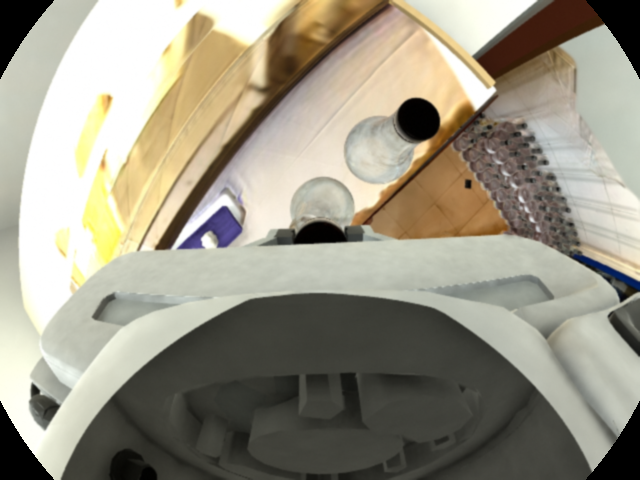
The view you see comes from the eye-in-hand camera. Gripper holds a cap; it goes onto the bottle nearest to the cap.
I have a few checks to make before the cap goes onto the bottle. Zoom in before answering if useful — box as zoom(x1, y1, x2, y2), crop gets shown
zoom(220, 160, 360, 300)
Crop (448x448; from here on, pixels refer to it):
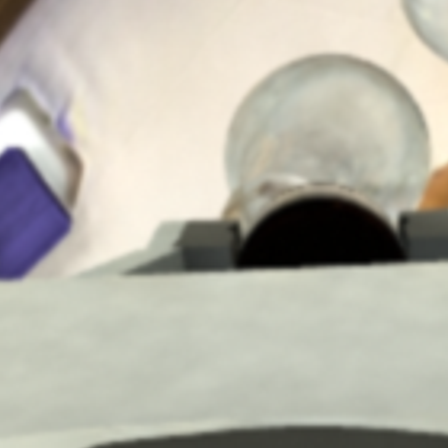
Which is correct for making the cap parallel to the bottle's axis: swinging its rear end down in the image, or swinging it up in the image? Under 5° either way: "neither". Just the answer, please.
neither
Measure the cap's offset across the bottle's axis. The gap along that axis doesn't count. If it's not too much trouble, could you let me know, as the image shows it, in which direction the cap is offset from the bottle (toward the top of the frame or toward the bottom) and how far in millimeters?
Toward the top of the frame, 2.2 mm
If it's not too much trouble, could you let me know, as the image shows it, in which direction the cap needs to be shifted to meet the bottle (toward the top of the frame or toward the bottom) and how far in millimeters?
Toward the bottom of the frame, 2.2 mm
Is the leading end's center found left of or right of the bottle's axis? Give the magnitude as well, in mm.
Right, 12.8 mm
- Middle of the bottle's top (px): (270, 245)
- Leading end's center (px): (321, 261)
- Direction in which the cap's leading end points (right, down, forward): [-0.01, -0.24, 0.97]
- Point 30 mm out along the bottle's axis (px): (244, 285)
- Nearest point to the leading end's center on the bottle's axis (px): (253, 271)
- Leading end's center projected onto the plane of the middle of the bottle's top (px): (330, 236)
